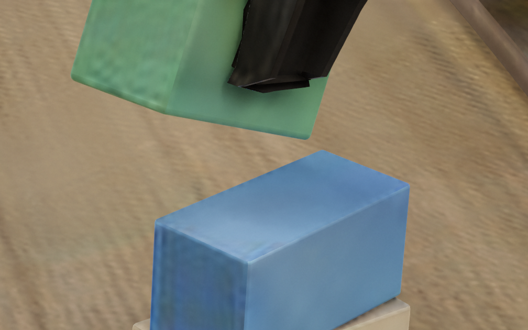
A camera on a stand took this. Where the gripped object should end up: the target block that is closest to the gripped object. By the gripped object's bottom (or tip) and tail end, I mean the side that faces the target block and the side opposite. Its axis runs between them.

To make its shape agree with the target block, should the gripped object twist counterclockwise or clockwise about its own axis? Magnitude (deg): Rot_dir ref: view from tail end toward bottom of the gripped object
clockwise, 1 deg
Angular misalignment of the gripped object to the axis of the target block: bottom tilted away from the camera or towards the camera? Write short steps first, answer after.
If it were straight, the gripped object would be seen about 67° from end-on
It's seen about 86° from end-on
Its tail end leans 86 - 67 = 19° away from the camera, so its bottom points towards the camera
Answer: towards
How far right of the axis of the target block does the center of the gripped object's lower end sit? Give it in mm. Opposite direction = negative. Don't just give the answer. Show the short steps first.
Bottom at (191, 111), target block at (285, 201)
Gap along the axis ≈ 16.1 mm
Pushed straight on, it lands at (188, 175)
Its miss has a component of 98.1 px left
Scale that way ≈ 4.43 px/mm
Offset = 98.1 / 4.43 = 22.1 mm
Answer: -22.1
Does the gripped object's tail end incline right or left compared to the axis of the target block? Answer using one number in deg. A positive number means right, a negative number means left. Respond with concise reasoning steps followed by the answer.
Bottom at (191, 111)
20 mm back along its center line: (217, 26)
If it were straight, that would be at (196, 28)
The difference has a component of 20.7 px right
At about 4.49 px/mm, that's 20.7 / 4.49 = 4.6 mm
Its tail end leans asin(4.6 / 20) = 13° that way, so its bottom points left
Answer: 13
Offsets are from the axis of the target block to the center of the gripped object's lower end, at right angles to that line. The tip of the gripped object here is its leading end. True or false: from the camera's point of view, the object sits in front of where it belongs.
False
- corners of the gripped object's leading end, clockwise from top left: (64, 78), (216, 107), (313, 142), (164, 115)
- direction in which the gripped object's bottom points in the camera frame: [-0.29, 0.95, 0.10]
